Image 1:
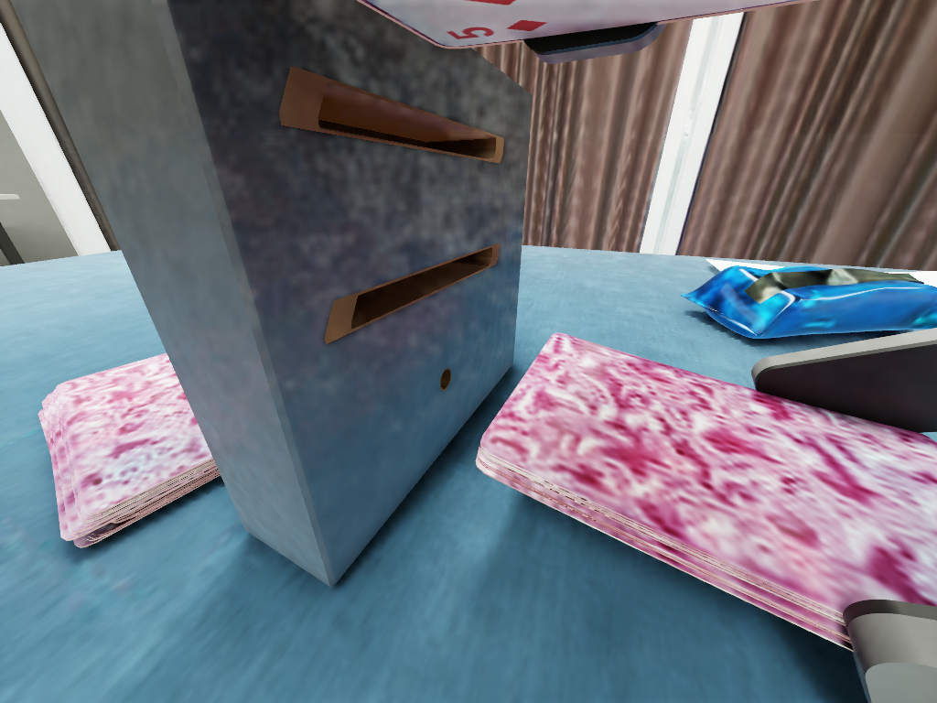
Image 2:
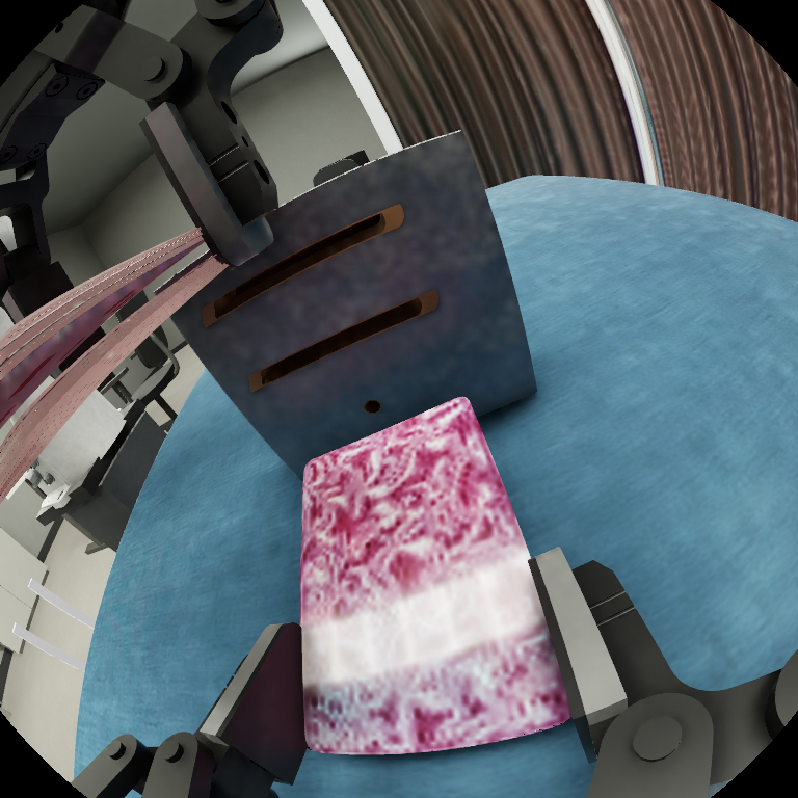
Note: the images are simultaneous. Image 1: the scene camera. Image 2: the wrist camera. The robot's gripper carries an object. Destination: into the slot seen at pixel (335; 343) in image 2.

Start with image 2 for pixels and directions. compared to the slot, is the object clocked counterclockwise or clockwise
counterclockwise
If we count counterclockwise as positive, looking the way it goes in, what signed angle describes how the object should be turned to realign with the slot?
-3°
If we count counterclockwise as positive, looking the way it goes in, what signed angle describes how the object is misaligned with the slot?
3°
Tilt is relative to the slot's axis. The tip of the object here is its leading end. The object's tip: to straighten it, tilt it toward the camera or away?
Away, by 5°.
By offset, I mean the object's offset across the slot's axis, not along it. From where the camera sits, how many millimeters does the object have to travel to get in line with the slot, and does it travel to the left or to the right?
13.5 mm, to the left
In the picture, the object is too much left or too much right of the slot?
Too much right
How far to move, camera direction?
21.3 mm toward the camera.
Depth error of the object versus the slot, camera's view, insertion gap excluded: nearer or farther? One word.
farther
